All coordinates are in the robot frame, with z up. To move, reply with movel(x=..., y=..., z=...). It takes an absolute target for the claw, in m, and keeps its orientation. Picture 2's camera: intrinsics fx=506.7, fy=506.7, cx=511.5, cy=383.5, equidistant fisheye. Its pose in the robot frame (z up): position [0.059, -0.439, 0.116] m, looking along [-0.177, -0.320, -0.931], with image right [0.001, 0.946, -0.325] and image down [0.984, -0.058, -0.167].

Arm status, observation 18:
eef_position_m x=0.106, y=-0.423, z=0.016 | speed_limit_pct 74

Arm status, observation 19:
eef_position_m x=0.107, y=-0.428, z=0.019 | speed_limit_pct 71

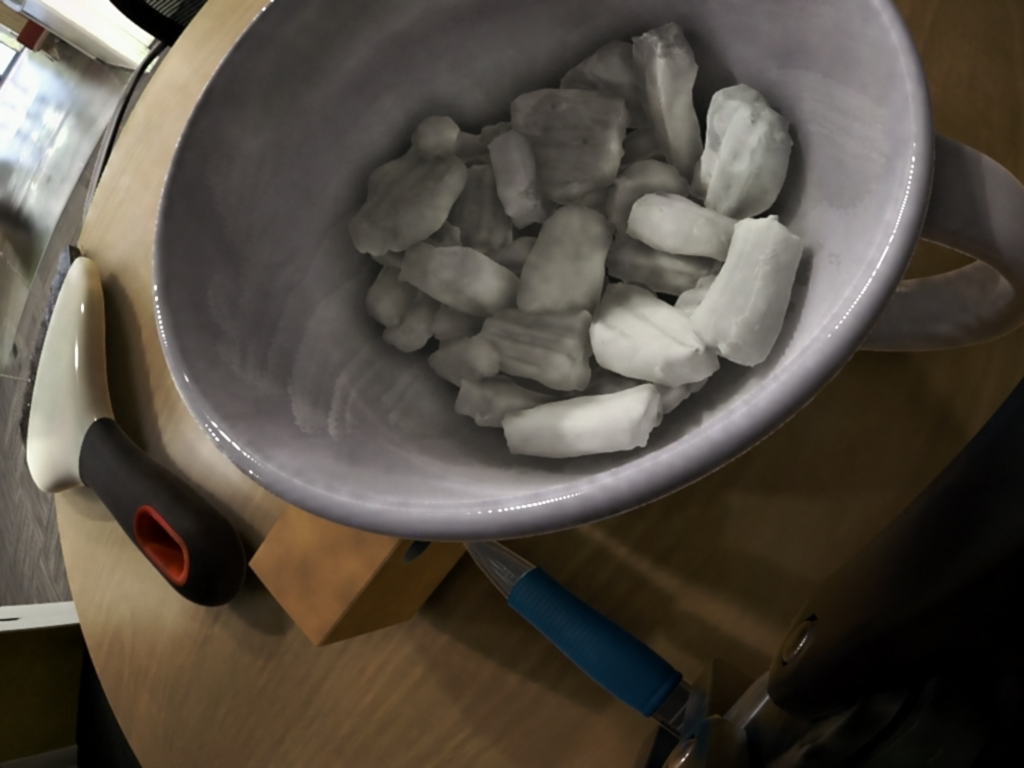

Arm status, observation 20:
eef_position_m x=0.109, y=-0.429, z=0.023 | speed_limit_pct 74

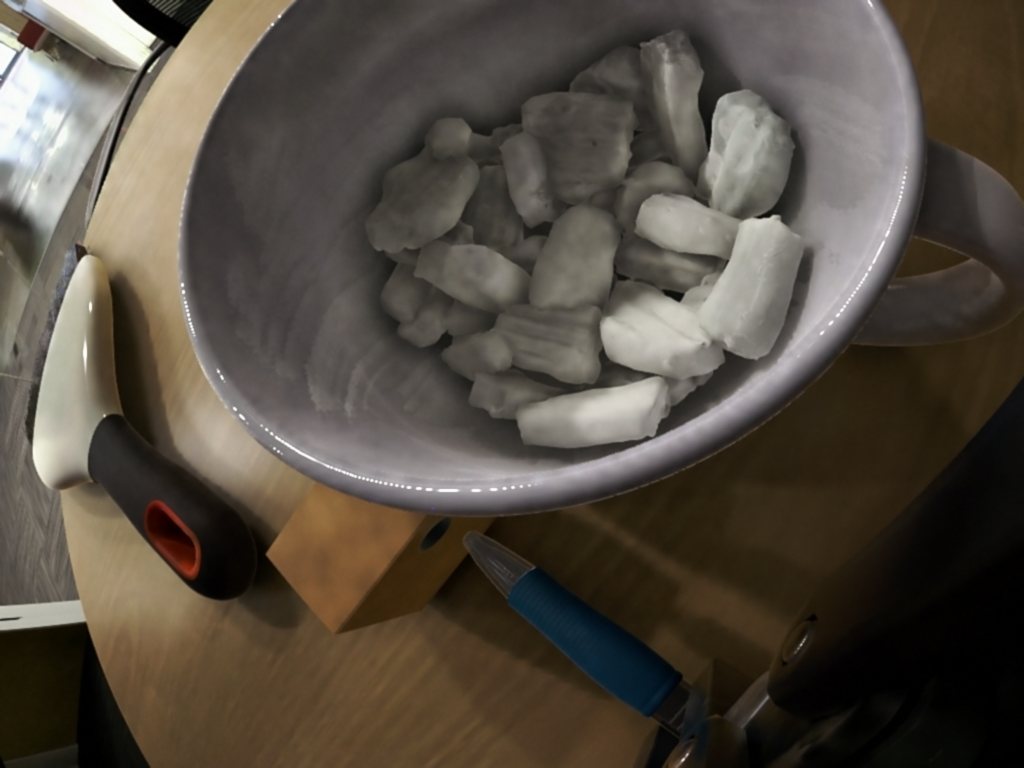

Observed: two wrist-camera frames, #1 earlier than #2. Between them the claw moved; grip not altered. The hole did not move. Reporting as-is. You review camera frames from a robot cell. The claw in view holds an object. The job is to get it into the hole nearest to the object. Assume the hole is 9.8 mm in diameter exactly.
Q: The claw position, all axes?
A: x=0.109, y=-0.429, z=0.023

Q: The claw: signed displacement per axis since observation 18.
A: x=0.003, y=-0.006, z=0.007

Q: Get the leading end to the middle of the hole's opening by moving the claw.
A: movel(x=0.108, y=-0.435, z=0.026)

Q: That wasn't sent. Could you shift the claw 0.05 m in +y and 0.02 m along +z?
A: movel(x=0.109, y=-0.379, z=0.043)
